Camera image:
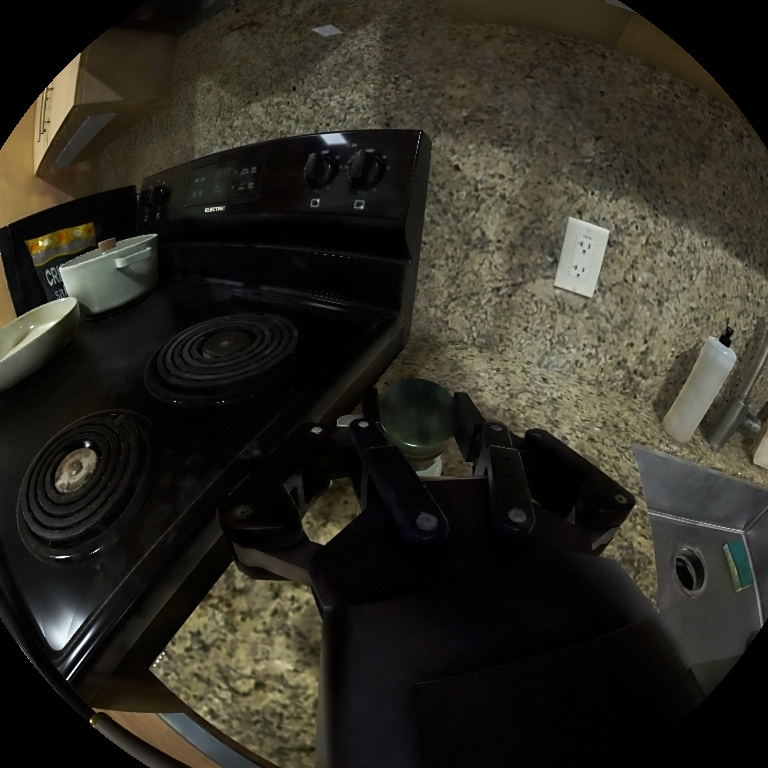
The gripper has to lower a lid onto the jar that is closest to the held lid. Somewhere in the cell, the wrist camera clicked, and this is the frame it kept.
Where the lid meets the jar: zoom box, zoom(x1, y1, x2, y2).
zoom(330, 340, 480, 490)
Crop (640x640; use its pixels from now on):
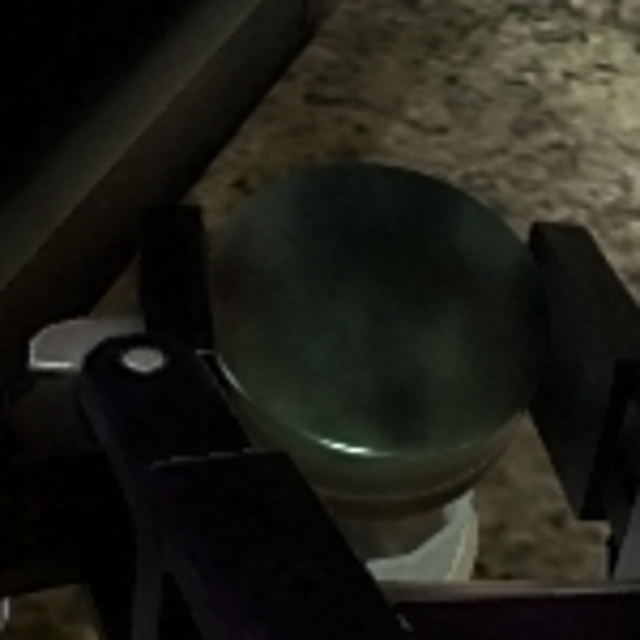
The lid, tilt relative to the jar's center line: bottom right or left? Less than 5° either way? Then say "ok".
ok
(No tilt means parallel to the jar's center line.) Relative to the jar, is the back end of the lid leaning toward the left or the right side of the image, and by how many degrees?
Toward the right side, 4 degrees
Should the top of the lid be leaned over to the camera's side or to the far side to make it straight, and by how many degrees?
To the far side, 14 degrees.
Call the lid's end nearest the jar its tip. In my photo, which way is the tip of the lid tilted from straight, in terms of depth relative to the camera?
Away from the camera
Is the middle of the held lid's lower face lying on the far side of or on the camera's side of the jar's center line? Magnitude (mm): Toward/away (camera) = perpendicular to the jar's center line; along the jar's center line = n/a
Far side, 0.2 mm
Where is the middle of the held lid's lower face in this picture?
(356, 367)
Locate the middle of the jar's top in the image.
(337, 462)
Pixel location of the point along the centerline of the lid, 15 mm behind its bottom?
(377, 300)
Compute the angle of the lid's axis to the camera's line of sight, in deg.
34°
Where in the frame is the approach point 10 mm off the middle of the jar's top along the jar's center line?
(347, 411)
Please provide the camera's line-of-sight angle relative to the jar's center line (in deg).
43°
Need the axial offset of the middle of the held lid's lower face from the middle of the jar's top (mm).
17.8 mm
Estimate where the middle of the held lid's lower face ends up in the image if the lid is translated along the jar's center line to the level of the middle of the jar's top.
(338, 461)
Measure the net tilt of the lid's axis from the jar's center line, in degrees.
14°
